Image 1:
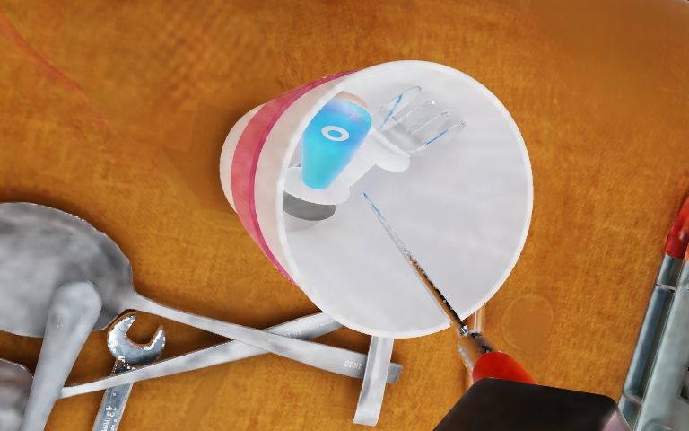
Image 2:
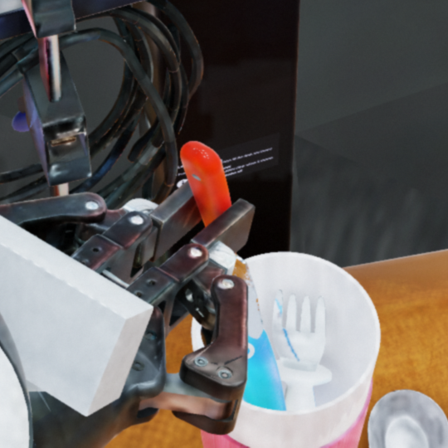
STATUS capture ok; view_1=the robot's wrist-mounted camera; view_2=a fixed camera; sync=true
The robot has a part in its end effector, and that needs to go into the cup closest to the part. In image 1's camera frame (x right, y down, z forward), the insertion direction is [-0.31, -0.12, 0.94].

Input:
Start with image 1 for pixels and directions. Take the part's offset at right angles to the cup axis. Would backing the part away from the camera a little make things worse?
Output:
No
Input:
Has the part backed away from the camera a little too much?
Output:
No
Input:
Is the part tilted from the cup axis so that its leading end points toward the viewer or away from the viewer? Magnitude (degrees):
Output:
away, 8 degrees
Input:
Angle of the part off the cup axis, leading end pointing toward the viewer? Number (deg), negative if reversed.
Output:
-8
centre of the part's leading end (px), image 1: x=366, y=198
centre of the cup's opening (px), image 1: x=411, y=202
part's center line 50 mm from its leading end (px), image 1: x=400, y=245
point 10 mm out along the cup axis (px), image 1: x=424, y=205
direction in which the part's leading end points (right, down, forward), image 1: [-0.14, -0.25, 0.96]
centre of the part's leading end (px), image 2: x=252, y=337
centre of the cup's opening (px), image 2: x=286, y=331
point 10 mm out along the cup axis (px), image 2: x=286, y=320
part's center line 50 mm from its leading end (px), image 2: x=241, y=299
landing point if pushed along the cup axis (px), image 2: x=252, y=340
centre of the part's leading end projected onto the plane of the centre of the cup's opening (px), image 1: x=363, y=197
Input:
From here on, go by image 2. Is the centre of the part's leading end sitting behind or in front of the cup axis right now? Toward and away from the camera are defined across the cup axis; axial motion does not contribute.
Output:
in front
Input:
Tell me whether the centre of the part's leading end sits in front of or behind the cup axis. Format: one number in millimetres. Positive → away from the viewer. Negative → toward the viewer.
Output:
-5.1
